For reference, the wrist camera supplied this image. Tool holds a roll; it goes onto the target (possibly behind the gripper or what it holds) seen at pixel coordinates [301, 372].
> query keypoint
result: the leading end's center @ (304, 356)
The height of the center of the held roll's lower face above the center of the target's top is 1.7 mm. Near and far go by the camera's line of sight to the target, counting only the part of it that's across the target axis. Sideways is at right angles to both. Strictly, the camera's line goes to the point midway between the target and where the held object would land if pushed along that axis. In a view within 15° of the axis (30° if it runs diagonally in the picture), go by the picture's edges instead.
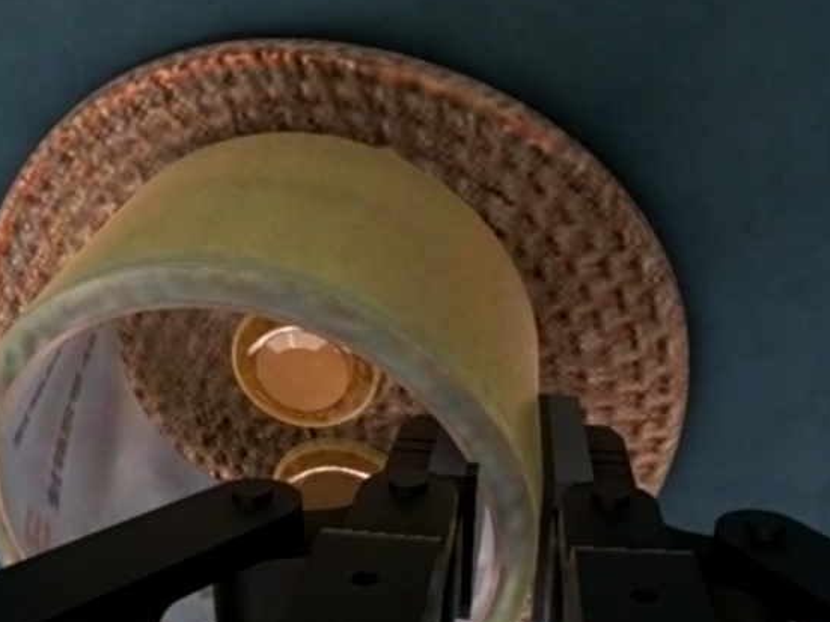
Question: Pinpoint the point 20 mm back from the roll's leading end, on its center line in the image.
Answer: (280, 415)
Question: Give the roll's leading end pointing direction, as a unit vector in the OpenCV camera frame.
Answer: [0.04, -0.53, 0.85]
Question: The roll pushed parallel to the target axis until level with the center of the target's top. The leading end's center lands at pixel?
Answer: (305, 352)
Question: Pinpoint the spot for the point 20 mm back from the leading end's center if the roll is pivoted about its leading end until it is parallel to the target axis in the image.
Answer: (279, 416)
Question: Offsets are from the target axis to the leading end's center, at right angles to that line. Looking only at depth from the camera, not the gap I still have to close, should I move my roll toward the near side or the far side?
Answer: Toward the far side.
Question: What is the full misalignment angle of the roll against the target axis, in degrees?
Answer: 0.6°
